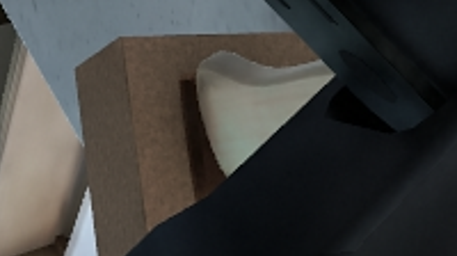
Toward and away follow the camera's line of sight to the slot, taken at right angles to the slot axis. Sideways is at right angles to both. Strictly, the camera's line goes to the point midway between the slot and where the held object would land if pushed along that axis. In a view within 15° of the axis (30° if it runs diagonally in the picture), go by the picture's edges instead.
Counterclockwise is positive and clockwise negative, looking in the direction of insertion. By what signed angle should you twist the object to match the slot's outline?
-15°
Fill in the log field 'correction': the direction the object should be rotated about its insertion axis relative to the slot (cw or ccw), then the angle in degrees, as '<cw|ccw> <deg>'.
cw 15
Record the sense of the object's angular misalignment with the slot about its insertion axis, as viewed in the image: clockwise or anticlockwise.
anticlockwise
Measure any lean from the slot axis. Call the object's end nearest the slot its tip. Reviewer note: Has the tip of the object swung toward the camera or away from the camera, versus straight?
The tip has swung 12° away from the camera.
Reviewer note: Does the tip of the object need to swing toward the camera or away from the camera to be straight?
The tip needs to swing 12° toward the camera.
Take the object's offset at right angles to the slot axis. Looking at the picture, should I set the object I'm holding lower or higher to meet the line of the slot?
lower
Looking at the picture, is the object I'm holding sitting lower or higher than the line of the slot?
higher
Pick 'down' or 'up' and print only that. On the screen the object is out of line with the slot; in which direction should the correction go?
down
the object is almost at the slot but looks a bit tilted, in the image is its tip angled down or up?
its tip is angled up.
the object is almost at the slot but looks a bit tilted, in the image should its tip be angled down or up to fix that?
its tip should be angled down.
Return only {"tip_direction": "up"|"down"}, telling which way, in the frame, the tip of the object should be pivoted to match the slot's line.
{"tip_direction": "down"}
